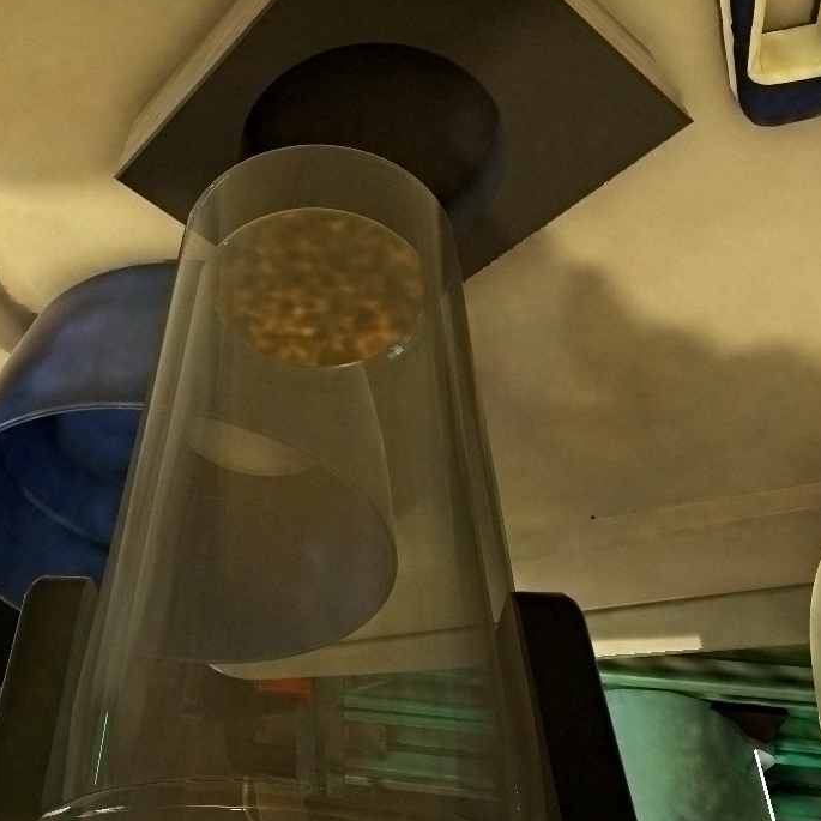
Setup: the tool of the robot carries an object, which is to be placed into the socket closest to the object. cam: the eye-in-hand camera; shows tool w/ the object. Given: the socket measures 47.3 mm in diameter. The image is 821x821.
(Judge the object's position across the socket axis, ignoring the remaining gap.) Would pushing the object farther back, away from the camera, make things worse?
Yes

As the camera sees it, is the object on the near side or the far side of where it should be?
the far side
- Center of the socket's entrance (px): [370, 163]
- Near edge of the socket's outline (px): [373, 42]
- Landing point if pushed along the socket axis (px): [319, 192]

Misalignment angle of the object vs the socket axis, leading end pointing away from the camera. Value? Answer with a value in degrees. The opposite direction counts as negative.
0.0
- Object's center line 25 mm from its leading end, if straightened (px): [311, 361]
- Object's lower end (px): [316, 251]
